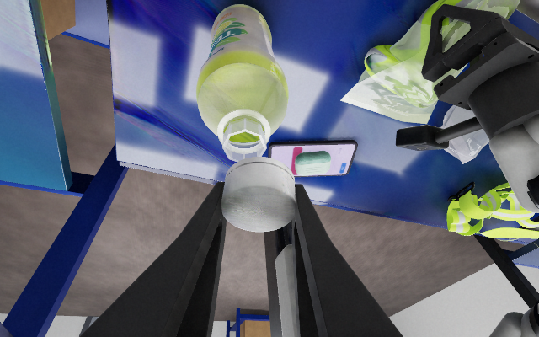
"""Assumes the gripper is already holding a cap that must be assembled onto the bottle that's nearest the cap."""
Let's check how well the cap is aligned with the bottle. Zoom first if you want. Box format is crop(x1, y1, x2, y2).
crop(170, 80, 360, 270)
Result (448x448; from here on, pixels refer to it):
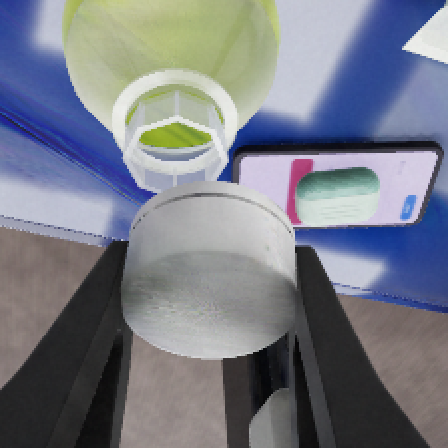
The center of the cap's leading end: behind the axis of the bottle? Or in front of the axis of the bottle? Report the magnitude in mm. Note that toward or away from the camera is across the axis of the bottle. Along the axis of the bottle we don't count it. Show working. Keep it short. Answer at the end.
Leading end at (212, 243), bottle at (175, 160)
Gap along the axis ≈ 33.9 mm
Pushed straight on, it lands at (205, 137)
Its miss has a component of 21.7 px toward the viewer
Scale that way ≈ 3.44 px/mm
Offset = 21.7 / 3.44 = 6.3 mm
So: 6.3 mm in front
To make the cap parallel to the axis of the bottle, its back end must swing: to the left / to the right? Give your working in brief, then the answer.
Leading end at (212, 243)
10 mm back along its center line: (210, 284)
If it were straight, that would be at (215, 284)
The difference has a component of 4.5 px to the left
At about 5.69 px/mm, that's 4.5 / 5.69 = 0.8 mm
Its back end leans asin(0.8 / 10) = 5° that way, so its leading end points to the right
So: right
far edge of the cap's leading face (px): (212, 295)
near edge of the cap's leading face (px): (212, 180)
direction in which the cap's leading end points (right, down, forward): [0.00, -0.68, 0.73]
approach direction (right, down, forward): [-0.08, -0.68, 0.73]
